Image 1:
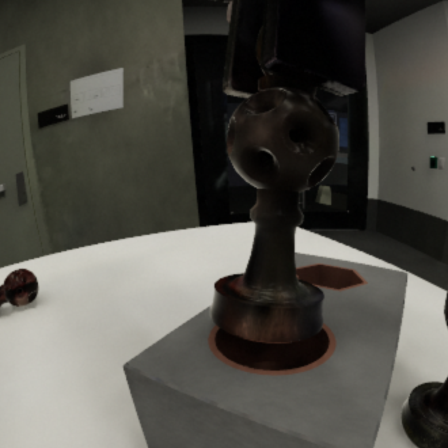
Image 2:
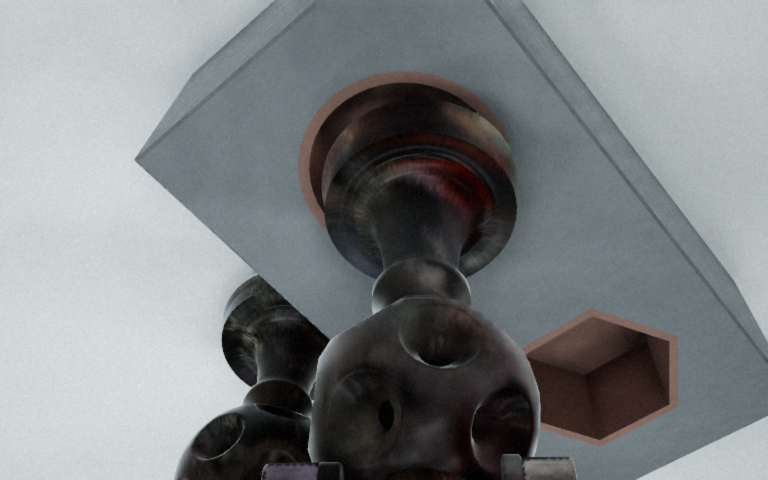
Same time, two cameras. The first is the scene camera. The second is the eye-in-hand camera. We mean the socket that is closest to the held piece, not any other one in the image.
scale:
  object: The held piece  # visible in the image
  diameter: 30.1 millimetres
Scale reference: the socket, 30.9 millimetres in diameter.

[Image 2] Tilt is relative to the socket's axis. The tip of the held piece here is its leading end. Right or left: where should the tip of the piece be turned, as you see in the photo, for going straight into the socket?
right
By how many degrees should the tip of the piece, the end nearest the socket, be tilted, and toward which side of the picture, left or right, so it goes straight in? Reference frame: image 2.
2° to the right
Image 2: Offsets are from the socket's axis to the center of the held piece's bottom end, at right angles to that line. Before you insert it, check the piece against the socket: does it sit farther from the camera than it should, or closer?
Closer
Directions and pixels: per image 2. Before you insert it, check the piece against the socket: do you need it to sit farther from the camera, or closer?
Farther
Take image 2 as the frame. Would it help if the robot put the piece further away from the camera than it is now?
Yes
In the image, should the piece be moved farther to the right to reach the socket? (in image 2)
No
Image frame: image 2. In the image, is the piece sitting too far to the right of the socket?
Yes
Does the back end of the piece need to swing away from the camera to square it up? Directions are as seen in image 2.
No
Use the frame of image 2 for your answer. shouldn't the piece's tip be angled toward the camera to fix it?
no
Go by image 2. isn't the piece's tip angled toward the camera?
yes
